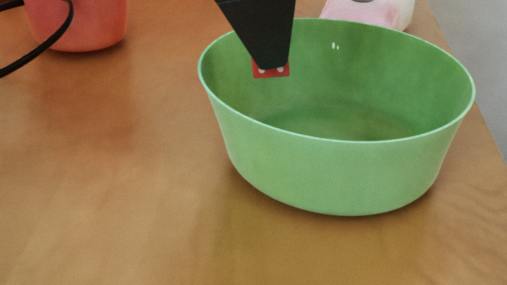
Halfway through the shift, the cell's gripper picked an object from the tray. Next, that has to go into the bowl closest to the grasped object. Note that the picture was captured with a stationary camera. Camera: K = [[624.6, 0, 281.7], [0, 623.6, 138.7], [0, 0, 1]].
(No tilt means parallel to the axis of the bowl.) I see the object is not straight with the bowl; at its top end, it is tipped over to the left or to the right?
It is tipped to the left.
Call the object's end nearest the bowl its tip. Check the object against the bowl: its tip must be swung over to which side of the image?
Left
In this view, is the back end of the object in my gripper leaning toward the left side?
Yes
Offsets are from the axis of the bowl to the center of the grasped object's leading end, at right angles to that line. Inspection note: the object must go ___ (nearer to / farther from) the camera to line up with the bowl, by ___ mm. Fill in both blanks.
Farther from, 22 mm
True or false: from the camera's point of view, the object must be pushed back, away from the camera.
True
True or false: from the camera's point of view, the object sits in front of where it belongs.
True
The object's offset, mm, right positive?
-27 mm
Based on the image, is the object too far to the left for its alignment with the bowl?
Yes
